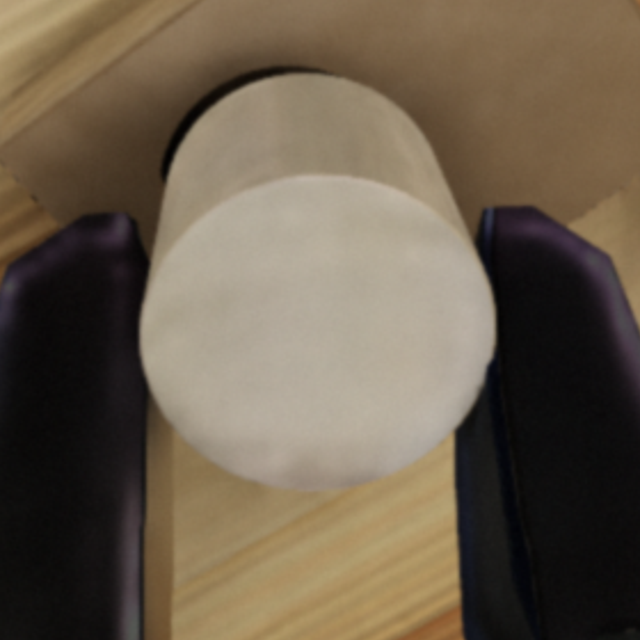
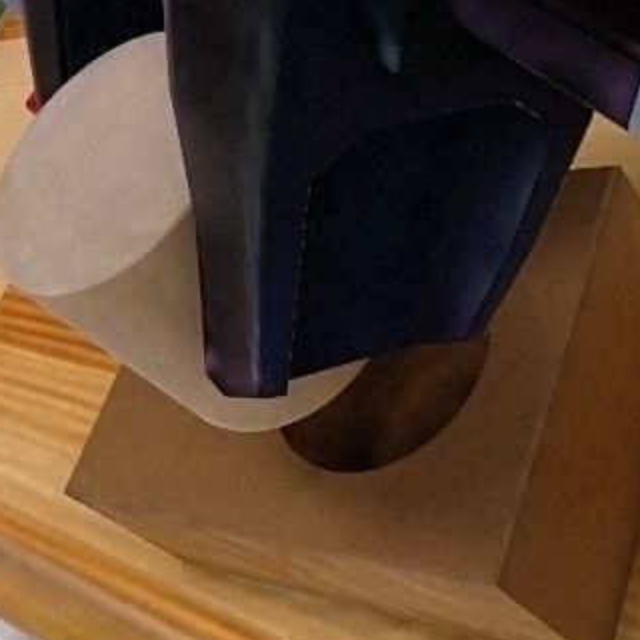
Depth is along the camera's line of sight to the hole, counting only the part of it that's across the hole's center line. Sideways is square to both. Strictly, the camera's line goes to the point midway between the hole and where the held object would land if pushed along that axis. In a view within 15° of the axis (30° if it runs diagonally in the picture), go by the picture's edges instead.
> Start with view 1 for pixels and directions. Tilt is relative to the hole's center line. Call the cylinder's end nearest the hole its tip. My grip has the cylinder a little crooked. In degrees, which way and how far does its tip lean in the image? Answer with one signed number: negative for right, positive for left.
-5.4°
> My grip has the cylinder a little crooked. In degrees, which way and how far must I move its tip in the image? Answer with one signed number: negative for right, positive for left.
5.4°
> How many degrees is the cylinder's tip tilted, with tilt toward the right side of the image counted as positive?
5.4°
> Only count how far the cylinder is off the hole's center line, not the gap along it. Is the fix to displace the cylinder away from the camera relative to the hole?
Yes
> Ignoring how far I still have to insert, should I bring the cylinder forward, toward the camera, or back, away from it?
I should bring it back.
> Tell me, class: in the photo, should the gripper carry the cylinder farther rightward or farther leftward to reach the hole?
It should carry it farther leftward.
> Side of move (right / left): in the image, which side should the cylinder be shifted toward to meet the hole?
Left
